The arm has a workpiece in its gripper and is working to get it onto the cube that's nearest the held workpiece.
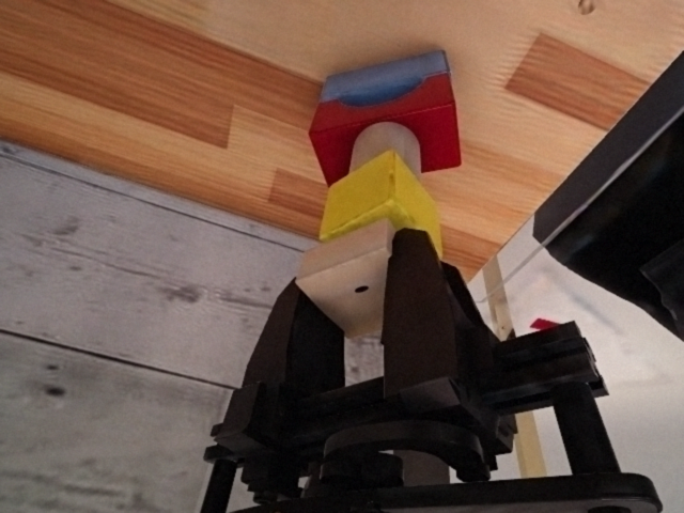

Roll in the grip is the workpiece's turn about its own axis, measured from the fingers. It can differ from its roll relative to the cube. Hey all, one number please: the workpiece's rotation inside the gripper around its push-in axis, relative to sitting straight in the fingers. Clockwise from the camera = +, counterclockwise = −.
6°
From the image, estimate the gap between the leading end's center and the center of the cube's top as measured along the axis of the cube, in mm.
4.4 mm
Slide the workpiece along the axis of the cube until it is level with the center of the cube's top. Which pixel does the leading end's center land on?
(368, 256)
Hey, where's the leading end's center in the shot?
(368, 266)
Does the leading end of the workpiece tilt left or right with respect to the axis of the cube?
right
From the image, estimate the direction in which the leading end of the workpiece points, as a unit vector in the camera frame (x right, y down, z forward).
[0.13, -0.67, 0.73]
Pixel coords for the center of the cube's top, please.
(380, 250)
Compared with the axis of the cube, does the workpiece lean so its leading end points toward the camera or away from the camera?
away
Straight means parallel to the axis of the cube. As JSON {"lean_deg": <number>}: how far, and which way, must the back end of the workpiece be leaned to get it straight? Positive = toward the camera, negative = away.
{"lean_deg": -3}
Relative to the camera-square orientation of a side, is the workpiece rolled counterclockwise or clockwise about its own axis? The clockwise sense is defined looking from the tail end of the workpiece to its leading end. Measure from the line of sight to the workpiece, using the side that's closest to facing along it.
counterclockwise
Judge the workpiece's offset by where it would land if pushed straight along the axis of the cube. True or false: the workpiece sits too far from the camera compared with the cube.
True
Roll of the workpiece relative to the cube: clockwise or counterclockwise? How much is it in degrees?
clockwise, 6°
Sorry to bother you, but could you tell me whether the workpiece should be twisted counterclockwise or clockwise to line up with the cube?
Counterclockwise
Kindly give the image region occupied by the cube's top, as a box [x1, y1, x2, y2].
[317, 199, 443, 291]
